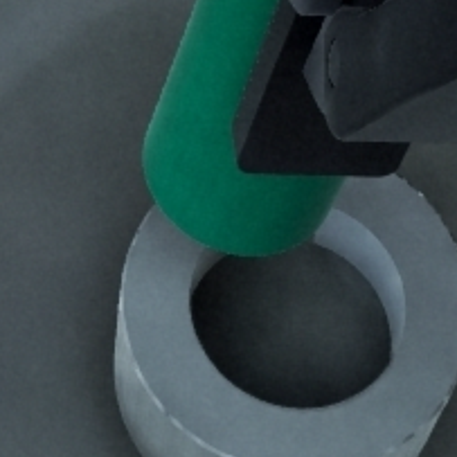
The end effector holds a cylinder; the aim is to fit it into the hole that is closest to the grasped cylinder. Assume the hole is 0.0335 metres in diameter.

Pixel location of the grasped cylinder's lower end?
(238, 170)

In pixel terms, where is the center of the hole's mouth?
(297, 303)

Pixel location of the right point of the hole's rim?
(405, 329)

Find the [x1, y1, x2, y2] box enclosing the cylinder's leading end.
[142, 86, 333, 258]

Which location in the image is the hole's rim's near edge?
(273, 405)

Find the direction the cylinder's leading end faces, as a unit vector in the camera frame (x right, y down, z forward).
[-0.22, 0.41, 0.88]

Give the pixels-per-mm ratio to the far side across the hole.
6.2

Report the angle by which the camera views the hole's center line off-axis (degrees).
21

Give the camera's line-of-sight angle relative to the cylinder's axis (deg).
35

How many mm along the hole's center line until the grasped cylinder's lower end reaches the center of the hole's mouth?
21.3 mm

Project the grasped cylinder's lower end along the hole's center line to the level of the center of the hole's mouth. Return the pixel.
(227, 225)

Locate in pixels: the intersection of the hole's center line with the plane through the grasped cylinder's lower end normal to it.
(312, 252)

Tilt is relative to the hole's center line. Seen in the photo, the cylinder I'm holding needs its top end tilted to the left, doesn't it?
Yes

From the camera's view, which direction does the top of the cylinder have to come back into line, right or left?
Left

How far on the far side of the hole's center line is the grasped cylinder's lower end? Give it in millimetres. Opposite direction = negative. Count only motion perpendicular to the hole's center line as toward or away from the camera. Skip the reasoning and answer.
9.6

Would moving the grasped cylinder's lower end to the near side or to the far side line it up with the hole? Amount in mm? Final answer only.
9.6 mm to the near side

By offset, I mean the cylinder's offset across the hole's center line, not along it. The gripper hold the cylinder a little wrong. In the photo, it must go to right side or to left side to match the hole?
Right side

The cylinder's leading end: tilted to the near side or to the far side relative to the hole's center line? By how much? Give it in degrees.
11 degrees to the near side
